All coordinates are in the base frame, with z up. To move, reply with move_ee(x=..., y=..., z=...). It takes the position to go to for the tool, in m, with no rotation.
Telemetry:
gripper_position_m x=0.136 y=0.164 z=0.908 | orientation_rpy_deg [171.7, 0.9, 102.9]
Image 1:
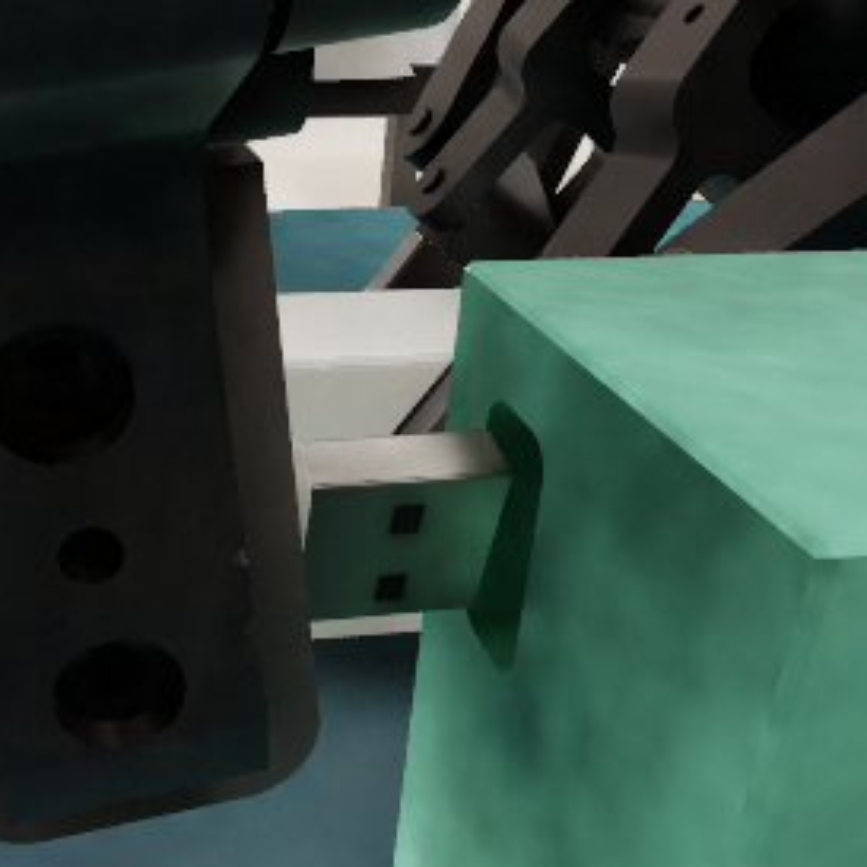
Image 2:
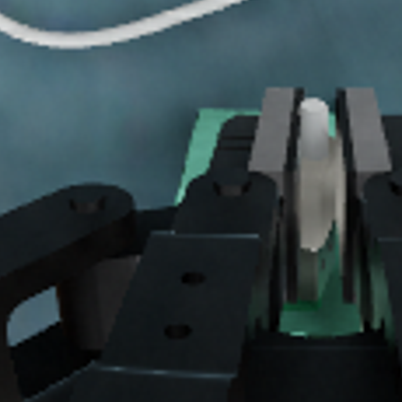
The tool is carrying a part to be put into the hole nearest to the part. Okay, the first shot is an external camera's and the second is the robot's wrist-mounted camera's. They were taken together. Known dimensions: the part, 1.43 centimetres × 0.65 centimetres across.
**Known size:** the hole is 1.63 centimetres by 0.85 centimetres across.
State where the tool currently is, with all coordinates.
x=0.136 y=0.164 z=0.908
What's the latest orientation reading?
[171.7, 0.9, 102.9]
